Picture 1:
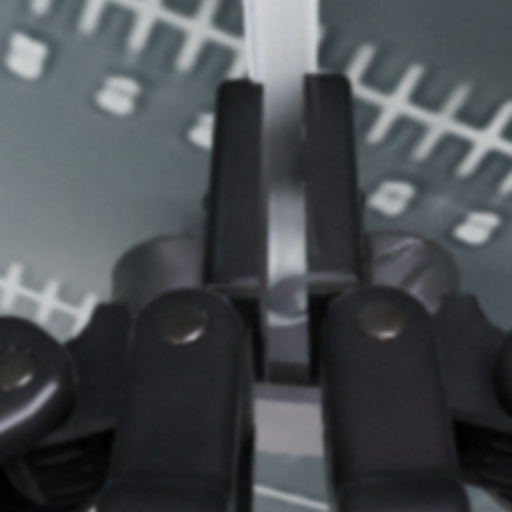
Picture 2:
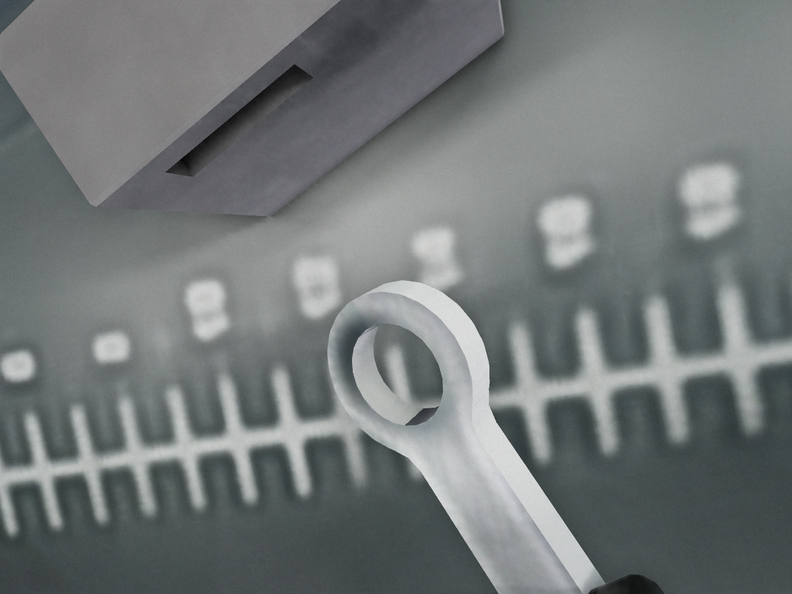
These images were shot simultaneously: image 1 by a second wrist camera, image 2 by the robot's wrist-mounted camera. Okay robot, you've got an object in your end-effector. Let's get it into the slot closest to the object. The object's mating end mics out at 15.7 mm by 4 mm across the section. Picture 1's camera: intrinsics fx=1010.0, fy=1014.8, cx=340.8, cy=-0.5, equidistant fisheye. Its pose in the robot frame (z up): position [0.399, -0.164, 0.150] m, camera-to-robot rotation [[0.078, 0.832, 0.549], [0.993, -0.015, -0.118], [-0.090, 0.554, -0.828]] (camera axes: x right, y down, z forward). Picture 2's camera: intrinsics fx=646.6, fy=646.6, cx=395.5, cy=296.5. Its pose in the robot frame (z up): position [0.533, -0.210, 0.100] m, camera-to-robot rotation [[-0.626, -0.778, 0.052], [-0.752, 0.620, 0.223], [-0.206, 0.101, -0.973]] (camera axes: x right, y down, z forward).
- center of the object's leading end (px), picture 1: (289, 315)
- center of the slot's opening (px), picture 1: (300, 374)
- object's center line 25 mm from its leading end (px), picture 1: (286, 220)
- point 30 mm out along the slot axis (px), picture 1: (295, 275)
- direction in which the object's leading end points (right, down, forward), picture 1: [-0.01, 0.82, 0.57]
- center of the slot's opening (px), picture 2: (240, 124)
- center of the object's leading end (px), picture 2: (360, 296)
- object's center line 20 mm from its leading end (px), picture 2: (474, 469)
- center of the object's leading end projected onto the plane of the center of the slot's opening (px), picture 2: (236, 114)
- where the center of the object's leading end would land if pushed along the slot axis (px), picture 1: (293, 384)
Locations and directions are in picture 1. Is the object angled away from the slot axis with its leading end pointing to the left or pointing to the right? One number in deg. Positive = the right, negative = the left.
-1
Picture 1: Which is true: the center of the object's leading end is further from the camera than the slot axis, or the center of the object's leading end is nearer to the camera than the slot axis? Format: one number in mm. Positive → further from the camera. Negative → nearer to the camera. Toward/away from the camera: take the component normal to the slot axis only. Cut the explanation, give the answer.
-2
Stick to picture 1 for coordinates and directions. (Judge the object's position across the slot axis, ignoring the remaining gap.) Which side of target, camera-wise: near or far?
Near.
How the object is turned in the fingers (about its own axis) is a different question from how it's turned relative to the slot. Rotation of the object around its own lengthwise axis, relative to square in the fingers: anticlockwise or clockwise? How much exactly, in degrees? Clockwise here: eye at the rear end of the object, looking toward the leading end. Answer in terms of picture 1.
14° anticlockwise
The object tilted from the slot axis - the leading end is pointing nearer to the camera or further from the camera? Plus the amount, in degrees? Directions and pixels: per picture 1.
1° further
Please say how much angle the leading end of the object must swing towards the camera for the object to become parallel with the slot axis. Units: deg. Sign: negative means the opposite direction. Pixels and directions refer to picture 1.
1
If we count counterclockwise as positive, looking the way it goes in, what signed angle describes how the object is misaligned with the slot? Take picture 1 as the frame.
21°
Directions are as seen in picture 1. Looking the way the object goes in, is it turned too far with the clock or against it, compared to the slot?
Against it
